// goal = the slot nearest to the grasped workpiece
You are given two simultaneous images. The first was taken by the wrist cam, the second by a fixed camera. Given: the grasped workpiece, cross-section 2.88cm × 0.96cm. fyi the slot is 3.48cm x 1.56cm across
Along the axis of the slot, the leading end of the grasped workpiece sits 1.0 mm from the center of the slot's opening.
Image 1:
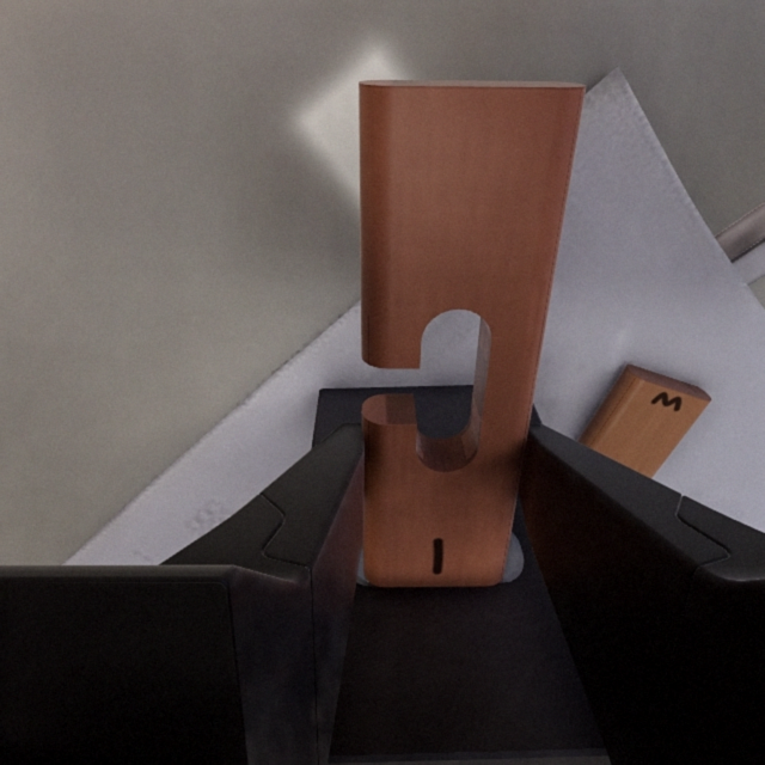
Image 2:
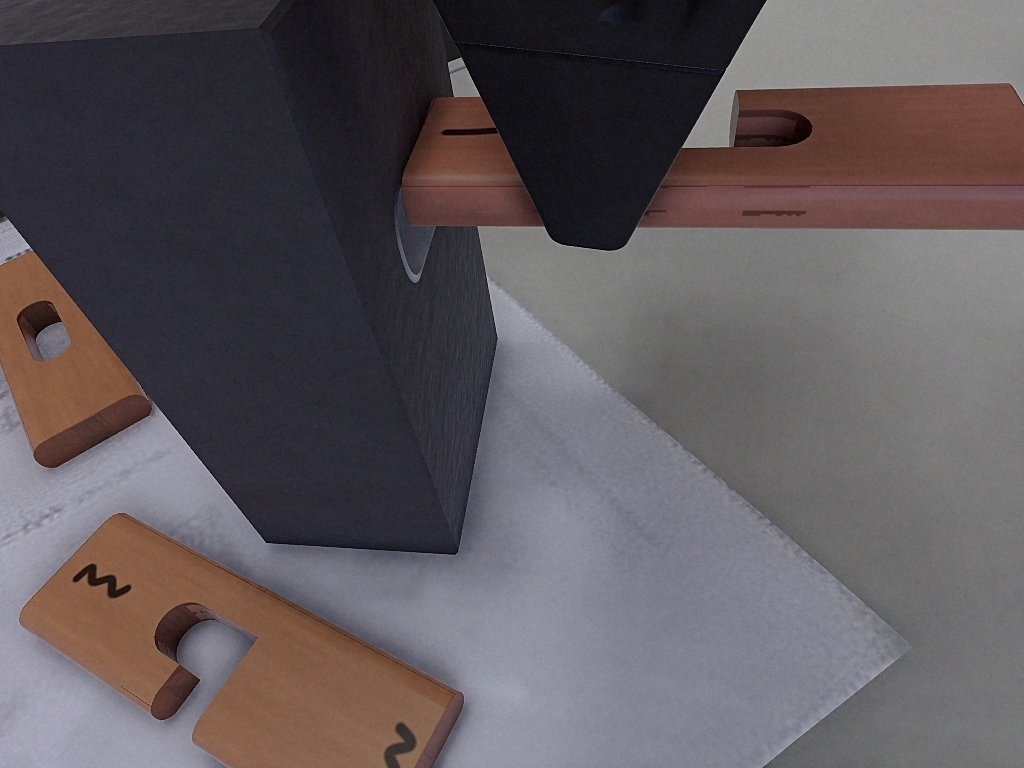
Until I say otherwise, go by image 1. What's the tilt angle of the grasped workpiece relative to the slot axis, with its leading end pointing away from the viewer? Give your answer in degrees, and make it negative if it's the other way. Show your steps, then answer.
Leading end at [433, 567]
50 mm back along its center line: [450, 352]
If it were straight, that would be at [441, 354]
The difference has a component of 1.5 px away from the viewer
At about 2.96 px/mm, that's 1.5 / 2.96 = 0.5 mm
Its tail end leans asin(0.5 / 50) = 1° that way, so its leading end points toward the viewer
Answer: -1
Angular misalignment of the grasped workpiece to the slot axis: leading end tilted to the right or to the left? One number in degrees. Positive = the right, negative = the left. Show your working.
Leading end at [433, 567]
50 mm back along its center line: [450, 352]
If it were straight, that would be at [441, 354]
The difference has a component of 8.6 px to the right
At about 6.23 px/mm, that's 8.6 / 6.23 = 1.4 mm
Its tail end leans asin(1.4 / 50) = 2° that way, so its leading end points to the left
Answer: -2
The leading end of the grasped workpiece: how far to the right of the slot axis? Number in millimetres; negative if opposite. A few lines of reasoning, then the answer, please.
Leading end at [433, 567], slot at [433, 552]
Gap along the axis ≈ 1.0 mm
Pushed straight in, it lands at [433, 571]
Its miss has a component of 0.9 px to the right
Scale that way ≈ 4.79 px/mm
Offset = 0.9 / 4.79 = 0.2 mm
Answer: 0.2
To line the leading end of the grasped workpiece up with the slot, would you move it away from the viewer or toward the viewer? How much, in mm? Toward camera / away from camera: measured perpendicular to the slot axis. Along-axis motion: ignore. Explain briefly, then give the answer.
Image 1: leading end at [433, 567], slot at [433, 552]
Image 2: leading end at [425, 159], slot at [426, 187]
Let g be the gap along the axis, d the offset away from image 1's camera, and s the offset to the right in image 1
s ≈ 0.2 mm
In image 1 it looks -3.1 mm out along the axis: 0.68 g + 0.74 d = -3.1
In image 2 it looks 0.2 mm out along the axis: 0.96 g + 0.13 d - 0.25 s = 0.2
Solving: g = 0.9 mm, d = -5.1 mm
Answer: away, 5.1 mm
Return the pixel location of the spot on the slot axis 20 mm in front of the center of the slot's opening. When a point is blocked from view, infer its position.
[435, 480]
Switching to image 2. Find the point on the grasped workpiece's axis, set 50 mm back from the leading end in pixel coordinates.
[738, 156]
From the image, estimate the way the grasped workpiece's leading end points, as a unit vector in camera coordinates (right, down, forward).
[-0.98, -0.05, 0.18]
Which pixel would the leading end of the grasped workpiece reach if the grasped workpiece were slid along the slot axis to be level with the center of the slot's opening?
[420, 159]
